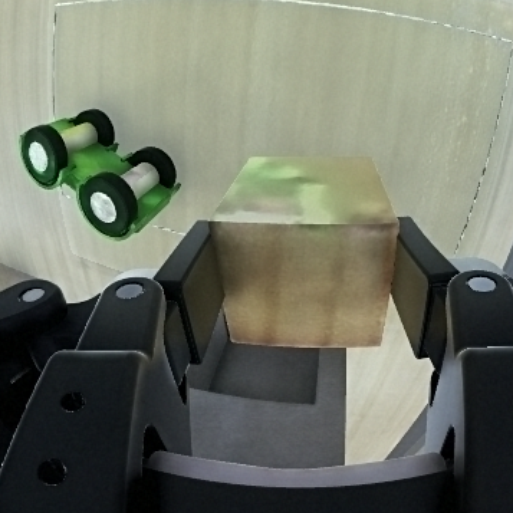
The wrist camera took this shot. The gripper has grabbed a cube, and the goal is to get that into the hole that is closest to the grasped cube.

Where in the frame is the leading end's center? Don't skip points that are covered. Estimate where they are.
[309, 296]
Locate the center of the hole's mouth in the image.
[258, 345]
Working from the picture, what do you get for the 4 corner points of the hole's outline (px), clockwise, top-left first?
[220, 298], [322, 306], [315, 404], [180, 385]
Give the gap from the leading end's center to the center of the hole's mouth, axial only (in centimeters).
2.4 cm
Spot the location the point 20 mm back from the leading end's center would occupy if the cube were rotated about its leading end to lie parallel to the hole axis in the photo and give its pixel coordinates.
[308, 252]
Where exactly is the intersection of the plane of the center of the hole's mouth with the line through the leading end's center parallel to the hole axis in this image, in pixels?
[309, 337]
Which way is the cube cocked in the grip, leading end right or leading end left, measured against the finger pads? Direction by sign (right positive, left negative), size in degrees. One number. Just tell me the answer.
-1
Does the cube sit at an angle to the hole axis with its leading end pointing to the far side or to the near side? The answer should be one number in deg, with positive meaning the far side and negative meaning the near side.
1
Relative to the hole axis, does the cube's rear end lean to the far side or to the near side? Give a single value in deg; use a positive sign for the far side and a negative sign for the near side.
-1
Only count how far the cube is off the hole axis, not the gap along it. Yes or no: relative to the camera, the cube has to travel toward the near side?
Yes
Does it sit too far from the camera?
Yes.
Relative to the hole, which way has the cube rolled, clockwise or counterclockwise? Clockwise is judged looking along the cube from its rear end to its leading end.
Counterclockwise
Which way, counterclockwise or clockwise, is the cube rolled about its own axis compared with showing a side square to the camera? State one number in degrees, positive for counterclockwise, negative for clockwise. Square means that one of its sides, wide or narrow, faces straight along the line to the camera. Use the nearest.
-3
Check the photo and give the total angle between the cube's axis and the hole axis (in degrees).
1°
